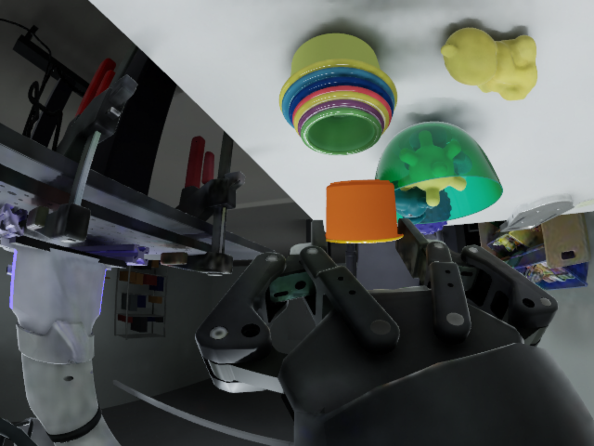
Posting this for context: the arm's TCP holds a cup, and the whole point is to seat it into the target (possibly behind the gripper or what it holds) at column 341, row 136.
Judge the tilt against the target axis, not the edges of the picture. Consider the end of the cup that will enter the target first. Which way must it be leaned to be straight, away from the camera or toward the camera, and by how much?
Away from the camera, 19°
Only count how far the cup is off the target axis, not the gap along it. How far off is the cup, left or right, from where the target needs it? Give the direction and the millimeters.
9 mm right
